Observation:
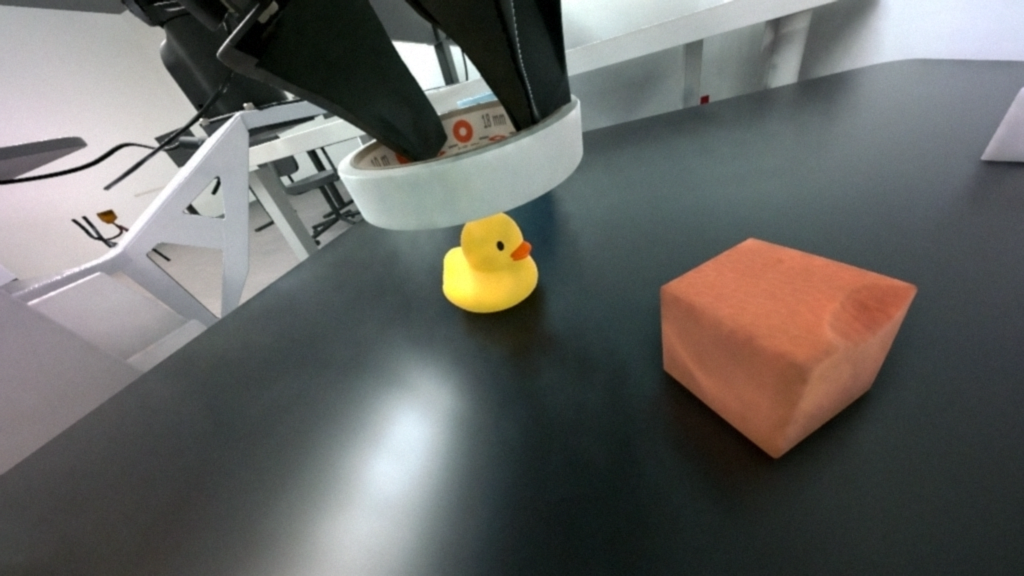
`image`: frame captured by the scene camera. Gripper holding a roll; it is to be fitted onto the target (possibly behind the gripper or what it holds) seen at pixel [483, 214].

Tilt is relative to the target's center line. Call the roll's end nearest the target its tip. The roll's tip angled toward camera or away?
away
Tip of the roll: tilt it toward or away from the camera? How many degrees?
Toward, 6°
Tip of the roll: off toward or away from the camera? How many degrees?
Away, 6°
